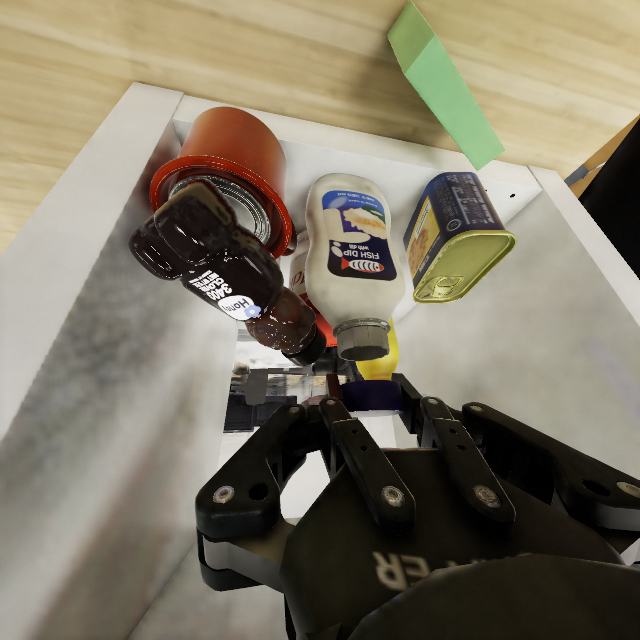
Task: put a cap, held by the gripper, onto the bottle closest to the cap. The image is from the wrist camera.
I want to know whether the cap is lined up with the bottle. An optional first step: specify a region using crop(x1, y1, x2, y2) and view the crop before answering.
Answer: crop(310, 310, 440, 440)
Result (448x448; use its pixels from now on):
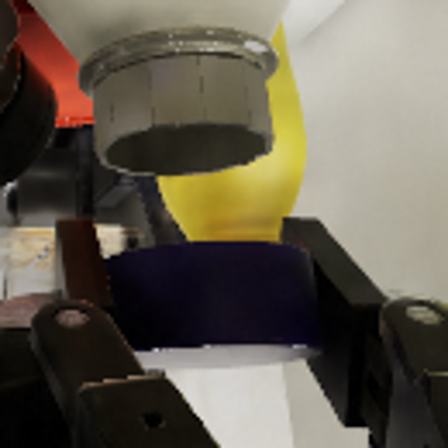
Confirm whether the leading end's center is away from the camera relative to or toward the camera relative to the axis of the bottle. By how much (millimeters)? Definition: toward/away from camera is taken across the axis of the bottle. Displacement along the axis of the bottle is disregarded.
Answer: Unclear from this view: probably between 4.0 mm toward and 6.0 mm away. A closer look or another angle would help.
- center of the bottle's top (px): (184, 152)
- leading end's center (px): (197, 263)
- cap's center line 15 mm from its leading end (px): (206, 348)
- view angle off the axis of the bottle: 73°
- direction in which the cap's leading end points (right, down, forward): [-0.01, -0.89, 0.47]
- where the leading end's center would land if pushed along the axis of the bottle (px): (186, 154)
